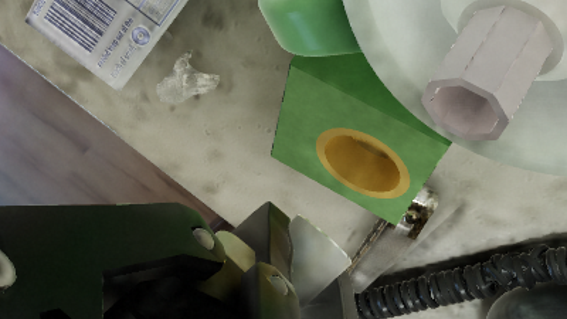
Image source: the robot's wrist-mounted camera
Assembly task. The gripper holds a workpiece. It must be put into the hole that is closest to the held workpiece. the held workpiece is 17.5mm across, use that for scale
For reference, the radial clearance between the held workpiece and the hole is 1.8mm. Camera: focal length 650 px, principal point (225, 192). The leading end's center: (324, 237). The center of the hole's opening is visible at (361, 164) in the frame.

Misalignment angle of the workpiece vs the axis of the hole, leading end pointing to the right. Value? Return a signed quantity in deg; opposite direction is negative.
11
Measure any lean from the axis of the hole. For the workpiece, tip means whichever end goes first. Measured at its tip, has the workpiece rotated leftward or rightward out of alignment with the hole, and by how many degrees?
Rightward, 11°
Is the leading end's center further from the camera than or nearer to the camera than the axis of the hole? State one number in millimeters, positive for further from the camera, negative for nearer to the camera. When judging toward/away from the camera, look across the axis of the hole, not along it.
-0.3
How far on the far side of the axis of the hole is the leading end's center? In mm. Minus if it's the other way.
-0.3
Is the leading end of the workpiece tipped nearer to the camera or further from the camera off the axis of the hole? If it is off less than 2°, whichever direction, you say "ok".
nearer
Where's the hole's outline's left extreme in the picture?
(325, 143)
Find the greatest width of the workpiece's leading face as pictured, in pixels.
73
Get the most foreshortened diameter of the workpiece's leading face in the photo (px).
7
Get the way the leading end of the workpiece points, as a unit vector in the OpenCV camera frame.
[0.68, -0.73, 0.05]
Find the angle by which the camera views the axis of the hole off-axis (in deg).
57
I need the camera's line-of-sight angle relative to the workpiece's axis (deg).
84
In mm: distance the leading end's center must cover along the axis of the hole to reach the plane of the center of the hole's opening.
23.4 mm
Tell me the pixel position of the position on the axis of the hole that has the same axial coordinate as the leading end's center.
(318, 234)
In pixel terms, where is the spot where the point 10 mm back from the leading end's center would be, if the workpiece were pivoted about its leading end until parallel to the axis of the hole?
(304, 270)
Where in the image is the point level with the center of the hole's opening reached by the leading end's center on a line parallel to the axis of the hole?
(367, 167)
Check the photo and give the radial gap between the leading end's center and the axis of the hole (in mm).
1.7
